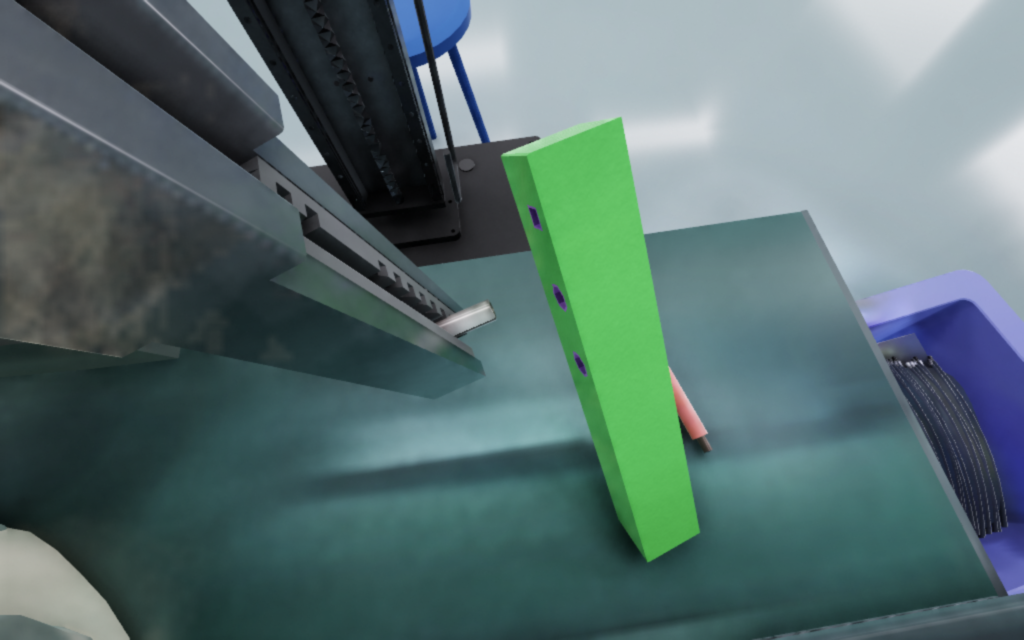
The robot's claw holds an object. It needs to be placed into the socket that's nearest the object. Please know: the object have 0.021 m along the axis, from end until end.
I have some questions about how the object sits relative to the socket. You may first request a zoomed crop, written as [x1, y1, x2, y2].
[430, 200, 600, 370]
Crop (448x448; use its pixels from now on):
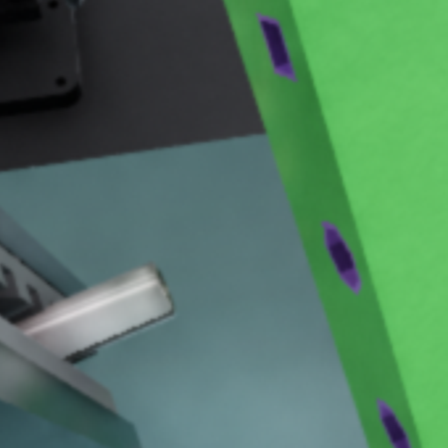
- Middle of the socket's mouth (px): [341, 257]
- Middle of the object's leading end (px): [165, 287]
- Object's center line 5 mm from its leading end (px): [102, 314]
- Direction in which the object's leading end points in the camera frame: [0.92, -0.39, -0.06]
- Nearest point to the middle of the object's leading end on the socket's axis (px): [183, 329]
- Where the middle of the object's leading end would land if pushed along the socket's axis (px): [326, 215]

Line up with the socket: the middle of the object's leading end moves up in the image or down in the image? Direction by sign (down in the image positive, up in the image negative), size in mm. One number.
3

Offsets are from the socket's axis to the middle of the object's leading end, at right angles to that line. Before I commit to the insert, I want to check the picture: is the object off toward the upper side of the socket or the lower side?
It's off toward the upper side in the picture.

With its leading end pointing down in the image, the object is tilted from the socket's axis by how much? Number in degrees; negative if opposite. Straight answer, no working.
1.1

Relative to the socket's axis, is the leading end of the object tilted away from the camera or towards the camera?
Towards

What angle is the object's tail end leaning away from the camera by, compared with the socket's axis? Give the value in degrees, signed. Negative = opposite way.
11.2
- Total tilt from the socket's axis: 11.2 degrees
